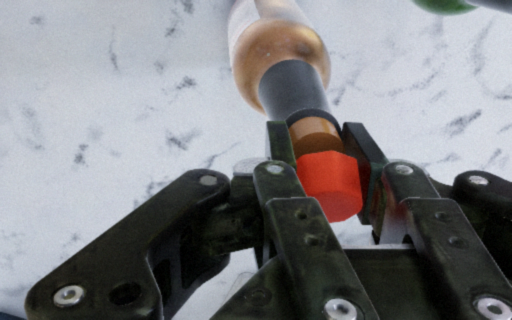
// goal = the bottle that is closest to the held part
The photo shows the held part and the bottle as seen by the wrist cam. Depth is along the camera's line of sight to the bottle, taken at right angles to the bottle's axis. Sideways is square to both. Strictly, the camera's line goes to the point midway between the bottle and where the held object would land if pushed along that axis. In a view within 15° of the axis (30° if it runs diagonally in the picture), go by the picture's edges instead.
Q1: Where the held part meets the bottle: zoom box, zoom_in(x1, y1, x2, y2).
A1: zoom_in(270, 100, 390, 220)
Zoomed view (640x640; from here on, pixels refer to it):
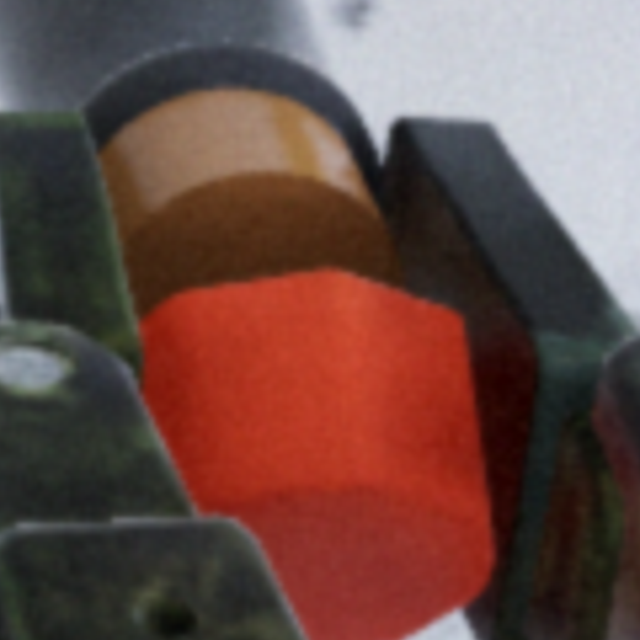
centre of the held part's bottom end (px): x=277, y=380
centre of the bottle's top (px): x=251, y=307
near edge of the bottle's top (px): x=203, y=181
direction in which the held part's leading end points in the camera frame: [-0.03, -0.83, 0.55]
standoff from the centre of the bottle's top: 8.2 mm
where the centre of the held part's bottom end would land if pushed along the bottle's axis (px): x=251, y=313
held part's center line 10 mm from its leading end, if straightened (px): x=311, y=469
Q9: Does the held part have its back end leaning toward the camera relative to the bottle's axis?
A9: no
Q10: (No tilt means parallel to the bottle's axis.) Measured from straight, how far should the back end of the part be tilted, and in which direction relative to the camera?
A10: 23°, toward the camera
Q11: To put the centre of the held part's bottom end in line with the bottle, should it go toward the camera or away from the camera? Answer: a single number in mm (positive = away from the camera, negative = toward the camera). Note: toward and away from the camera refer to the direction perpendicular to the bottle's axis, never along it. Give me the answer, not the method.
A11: -0.4
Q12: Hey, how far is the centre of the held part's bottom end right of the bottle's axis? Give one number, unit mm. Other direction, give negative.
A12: -0.2
